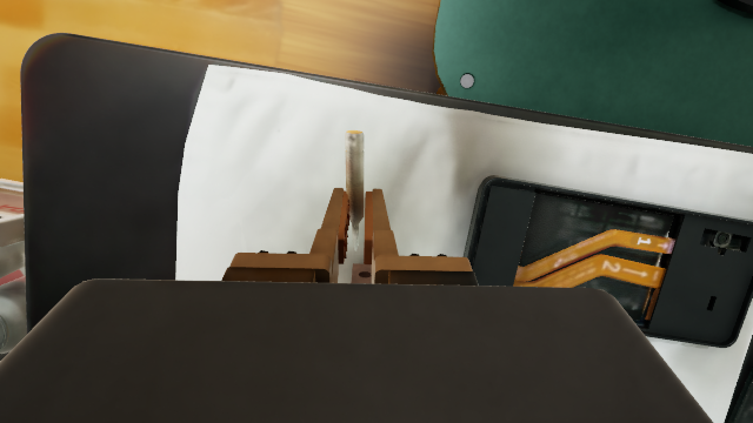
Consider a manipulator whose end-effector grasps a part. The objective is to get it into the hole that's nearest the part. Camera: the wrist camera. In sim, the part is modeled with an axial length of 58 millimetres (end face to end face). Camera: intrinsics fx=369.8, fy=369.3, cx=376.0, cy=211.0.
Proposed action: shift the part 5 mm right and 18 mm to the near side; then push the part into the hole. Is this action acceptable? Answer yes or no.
No. That move goes the wrong way. Swing the part's back end 5 degrees to the near side, pivoting on its leading end. Move the part 5 mm right and 18 mm to the far side. Then guide it straight in.

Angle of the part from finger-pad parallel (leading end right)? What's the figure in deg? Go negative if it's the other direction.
1

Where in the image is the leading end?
(355, 250)

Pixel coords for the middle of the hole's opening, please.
(365, 274)

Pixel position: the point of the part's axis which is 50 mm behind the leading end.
(354, 150)

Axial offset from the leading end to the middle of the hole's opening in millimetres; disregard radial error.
34 mm

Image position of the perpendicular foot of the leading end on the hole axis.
(365, 226)

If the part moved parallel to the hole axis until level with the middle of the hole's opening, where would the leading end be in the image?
(356, 300)
